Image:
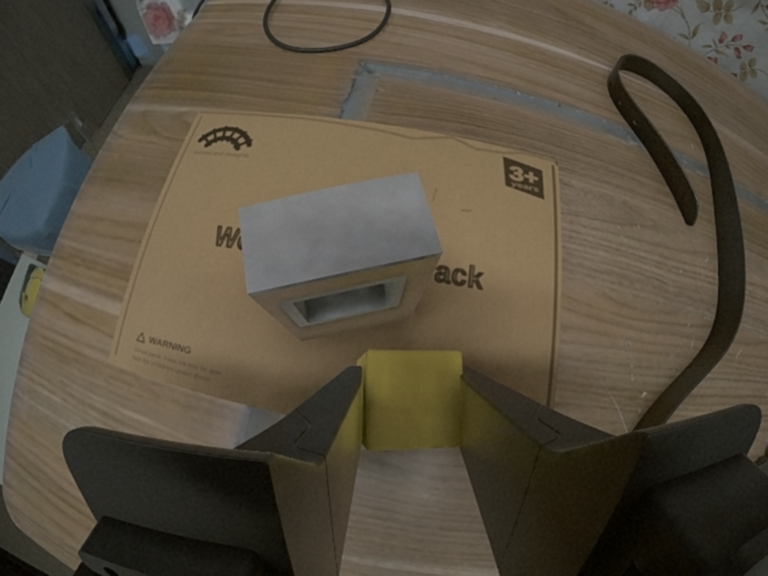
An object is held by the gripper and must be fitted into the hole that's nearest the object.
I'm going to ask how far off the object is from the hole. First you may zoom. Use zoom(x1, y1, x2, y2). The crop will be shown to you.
zoom(250, 210, 570, 530)
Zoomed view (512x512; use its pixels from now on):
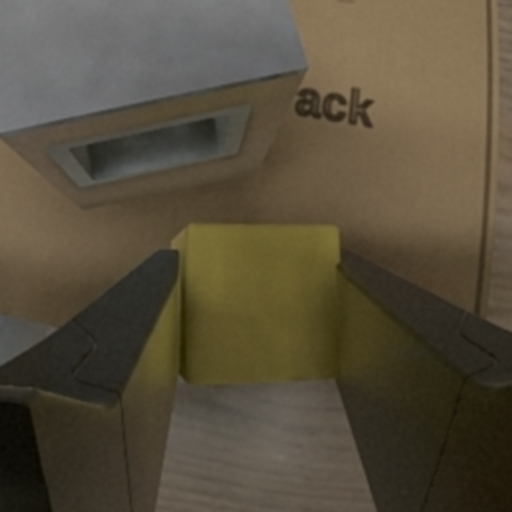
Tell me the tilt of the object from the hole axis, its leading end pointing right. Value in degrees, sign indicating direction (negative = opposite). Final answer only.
13
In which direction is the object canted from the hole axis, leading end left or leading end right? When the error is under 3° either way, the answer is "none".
right
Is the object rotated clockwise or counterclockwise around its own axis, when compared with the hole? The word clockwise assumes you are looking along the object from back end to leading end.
clockwise
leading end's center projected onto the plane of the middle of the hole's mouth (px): (224, 135)
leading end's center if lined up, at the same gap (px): (175, 249)
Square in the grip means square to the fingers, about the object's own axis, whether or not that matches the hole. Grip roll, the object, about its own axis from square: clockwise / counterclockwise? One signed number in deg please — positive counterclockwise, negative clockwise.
-8
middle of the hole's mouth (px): (154, 151)
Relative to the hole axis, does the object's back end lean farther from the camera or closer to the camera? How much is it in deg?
1° closer
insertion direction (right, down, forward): [-0.23, -0.94, 0.27]
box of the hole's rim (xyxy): [67, 113, 231, 181]
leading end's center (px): (248, 232)
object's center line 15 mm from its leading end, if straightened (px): (268, 313)
